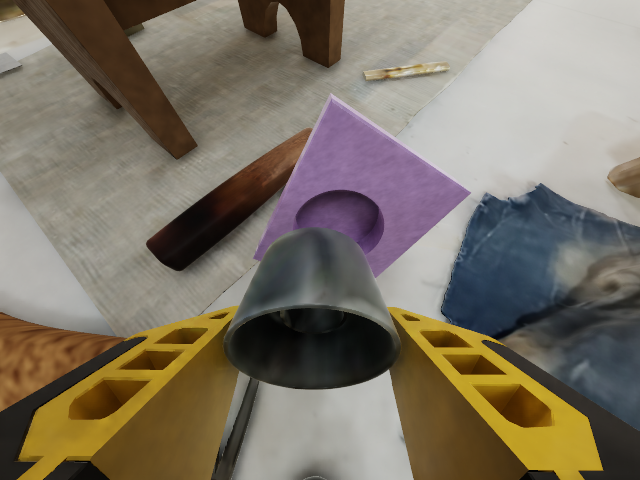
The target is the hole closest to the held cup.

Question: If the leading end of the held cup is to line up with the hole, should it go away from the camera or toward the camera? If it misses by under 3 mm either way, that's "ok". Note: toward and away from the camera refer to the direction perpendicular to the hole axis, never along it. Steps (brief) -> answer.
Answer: Leading end at x=315, y=267, hole at x=338, y=231
Gap along the axis ≈ 34.3 mm
Pushed straight in, it lands at x=316, y=227
Its miss has a component of 4.7 px toward the camera
Scale that way ≈ 1.26 px/mm
Offset = 4.7 / 1.26 = 3.7 mm
So: Away
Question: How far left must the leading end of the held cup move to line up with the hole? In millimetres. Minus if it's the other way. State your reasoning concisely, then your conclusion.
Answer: Leading end at x=315, y=267, hole at x=338, y=231
Gap along the axis ≈ 34.3 mm
Pushed straight in, it lands at x=316, y=227
Its miss has a component of 21.6 px left
Scale that way ≈ 1.57 px/mm
Offset = 21.6 / 1.57 = 13.8 mm
So: -13.8
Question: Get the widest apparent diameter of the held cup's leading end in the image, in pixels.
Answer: 102
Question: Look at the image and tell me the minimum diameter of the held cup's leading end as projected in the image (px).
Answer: 73
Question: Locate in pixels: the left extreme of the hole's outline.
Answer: x=293, y=232
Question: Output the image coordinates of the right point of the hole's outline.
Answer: x=383, y=229
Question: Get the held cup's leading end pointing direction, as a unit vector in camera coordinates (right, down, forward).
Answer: [0.00, -0.60, 0.80]
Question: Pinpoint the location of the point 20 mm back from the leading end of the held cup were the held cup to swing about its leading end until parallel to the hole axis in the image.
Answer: x=313, y=301
